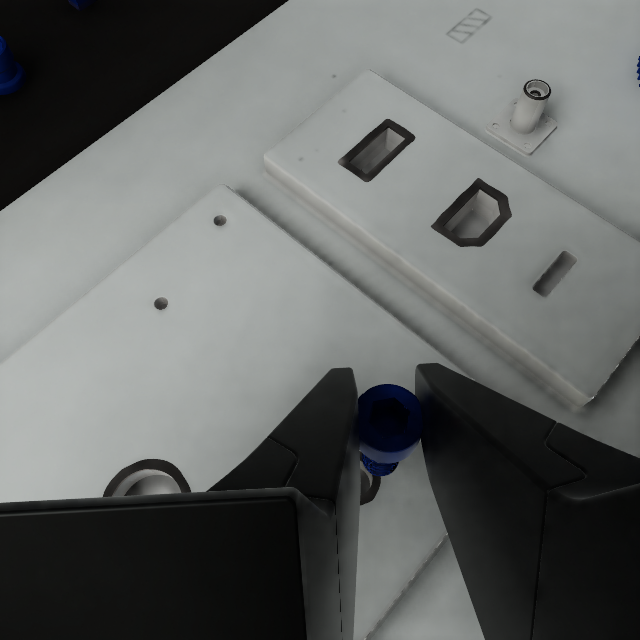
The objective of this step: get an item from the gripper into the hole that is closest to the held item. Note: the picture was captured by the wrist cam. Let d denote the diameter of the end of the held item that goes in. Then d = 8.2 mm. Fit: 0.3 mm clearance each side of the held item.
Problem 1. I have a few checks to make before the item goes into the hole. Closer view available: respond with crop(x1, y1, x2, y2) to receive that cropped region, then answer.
crop(310, 410, 440, 540)
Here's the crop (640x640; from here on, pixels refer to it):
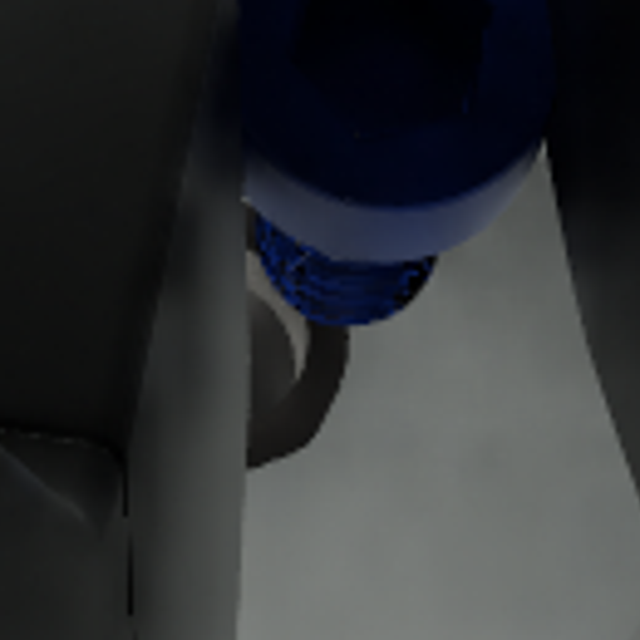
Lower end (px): (345, 234)
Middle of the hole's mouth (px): (217, 332)
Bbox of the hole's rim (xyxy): [126, 240, 308, 426]
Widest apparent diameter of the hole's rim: 187 px
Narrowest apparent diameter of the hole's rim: 180 px
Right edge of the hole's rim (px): (309, 332)
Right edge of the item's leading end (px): (439, 233)
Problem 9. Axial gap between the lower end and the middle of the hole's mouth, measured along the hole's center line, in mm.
Can't tell exactly from nearly end-on: about 4 to 20 mm. A look from the side would settle it.
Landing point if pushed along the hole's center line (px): (321, 292)
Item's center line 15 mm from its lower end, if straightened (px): (378, 154)
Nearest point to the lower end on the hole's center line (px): (231, 276)
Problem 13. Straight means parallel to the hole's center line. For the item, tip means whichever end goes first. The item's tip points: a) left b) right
b
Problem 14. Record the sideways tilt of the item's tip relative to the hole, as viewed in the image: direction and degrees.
Right, 2°
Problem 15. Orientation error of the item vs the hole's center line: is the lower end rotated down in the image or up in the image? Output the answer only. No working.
Down
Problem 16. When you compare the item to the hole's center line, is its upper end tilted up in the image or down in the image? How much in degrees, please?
2° up
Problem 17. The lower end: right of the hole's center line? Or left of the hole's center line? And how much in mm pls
5.1 mm right
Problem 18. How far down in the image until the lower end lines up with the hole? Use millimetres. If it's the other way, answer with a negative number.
1.9
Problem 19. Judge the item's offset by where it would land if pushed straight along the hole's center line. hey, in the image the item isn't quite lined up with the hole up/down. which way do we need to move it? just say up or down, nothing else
down
